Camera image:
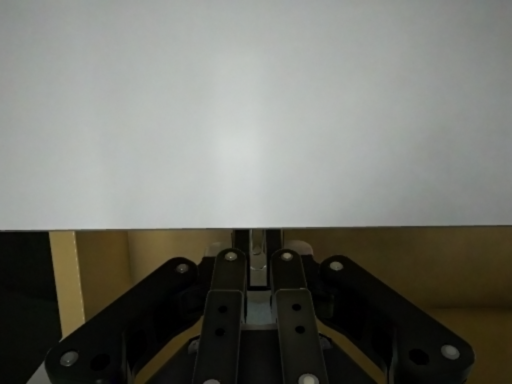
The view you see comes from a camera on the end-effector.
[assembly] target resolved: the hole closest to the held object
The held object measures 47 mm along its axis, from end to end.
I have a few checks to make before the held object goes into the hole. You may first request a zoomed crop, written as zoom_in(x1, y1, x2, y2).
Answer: zoom_in(200, 200, 320, 320)
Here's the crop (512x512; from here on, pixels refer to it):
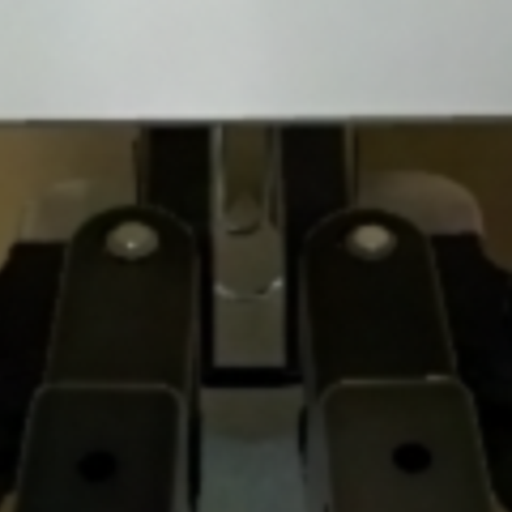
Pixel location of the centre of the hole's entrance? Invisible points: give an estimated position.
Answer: x=249, y=377
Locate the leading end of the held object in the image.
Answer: x=246, y=303
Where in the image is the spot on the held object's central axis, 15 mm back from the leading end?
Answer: x=247, y=193
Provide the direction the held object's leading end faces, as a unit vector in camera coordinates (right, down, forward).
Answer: [0.00, 0.93, 0.38]
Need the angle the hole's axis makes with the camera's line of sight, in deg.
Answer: 63.8°
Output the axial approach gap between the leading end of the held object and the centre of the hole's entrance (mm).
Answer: 11.0 mm
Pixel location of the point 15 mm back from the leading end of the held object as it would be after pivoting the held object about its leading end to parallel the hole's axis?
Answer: x=247, y=185
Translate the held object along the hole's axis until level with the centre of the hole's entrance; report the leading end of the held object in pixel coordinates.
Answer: x=246, y=386
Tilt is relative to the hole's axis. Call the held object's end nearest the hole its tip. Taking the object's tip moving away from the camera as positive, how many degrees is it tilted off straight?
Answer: 8.6°
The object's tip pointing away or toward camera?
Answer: away
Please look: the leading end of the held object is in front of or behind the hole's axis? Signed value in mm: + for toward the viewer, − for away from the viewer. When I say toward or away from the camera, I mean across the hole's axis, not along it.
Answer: +2.7
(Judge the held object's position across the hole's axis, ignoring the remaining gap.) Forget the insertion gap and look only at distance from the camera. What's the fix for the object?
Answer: Move it away from the camera.
